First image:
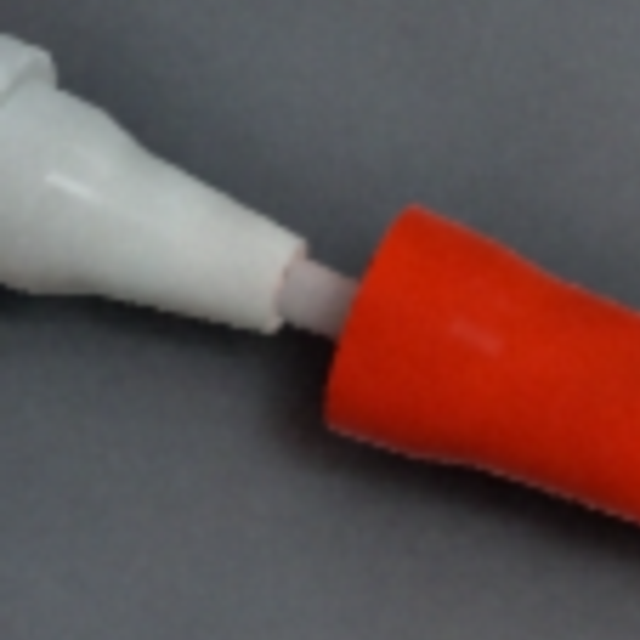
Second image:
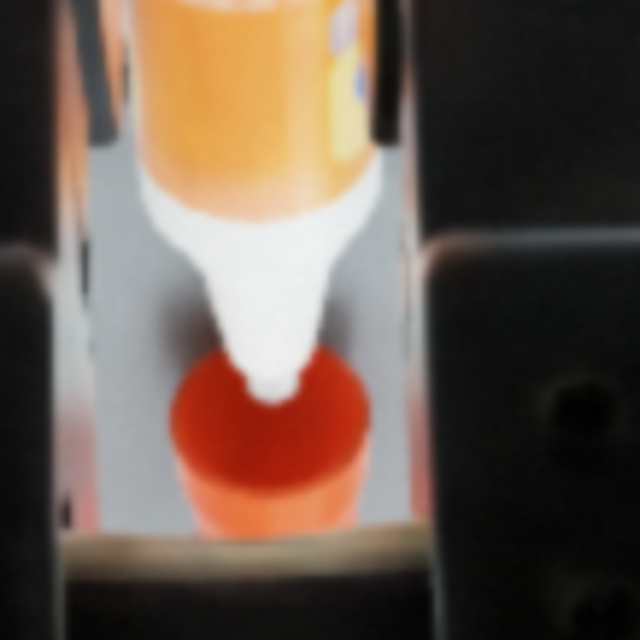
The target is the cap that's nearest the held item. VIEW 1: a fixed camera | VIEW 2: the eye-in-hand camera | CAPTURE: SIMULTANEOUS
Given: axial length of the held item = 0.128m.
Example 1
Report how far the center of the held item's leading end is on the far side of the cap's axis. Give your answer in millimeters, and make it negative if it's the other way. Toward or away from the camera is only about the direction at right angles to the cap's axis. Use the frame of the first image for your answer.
+1.9

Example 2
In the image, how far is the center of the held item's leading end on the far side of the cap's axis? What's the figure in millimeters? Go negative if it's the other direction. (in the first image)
+1.9
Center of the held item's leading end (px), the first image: (367, 318)
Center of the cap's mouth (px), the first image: (372, 317)
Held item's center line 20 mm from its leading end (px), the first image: (53, 196)
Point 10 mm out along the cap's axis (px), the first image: (214, 257)
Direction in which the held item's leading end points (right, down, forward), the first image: [0.93, 0.36, 0.06]
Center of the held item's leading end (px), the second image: (273, 388)
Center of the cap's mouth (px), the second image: (269, 415)
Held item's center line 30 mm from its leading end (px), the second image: (257, 114)
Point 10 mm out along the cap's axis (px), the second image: (264, 329)
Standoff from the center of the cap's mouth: 0.6 mm
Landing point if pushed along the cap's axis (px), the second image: (273, 393)
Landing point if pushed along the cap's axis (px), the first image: (377, 322)
